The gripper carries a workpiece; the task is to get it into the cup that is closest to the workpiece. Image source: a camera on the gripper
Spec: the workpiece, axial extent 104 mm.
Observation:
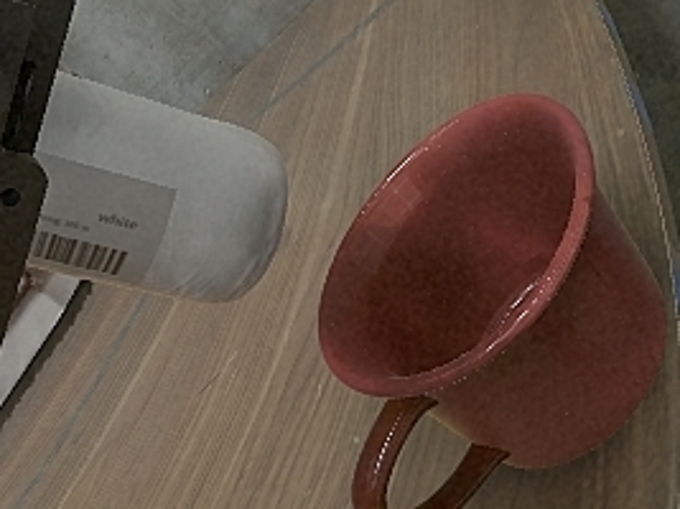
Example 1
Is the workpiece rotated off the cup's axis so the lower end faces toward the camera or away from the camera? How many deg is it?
5° away
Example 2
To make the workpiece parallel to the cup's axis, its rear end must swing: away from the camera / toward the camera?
Away
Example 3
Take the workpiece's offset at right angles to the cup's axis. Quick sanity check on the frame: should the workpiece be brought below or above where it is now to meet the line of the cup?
Above
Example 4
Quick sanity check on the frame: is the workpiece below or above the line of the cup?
Below
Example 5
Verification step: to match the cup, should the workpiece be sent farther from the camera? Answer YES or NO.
NO
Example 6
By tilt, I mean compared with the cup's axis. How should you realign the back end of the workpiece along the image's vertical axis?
Tilt it up
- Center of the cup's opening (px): (439, 230)
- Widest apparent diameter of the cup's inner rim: 327 px
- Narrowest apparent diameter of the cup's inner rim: 181 px
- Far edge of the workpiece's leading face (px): (237, 203)
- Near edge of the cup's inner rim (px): (533, 289)
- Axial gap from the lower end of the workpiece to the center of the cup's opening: 36.2 mm
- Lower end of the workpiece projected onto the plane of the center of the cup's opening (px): (341, 293)
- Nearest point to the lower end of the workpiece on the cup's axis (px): (352, 149)
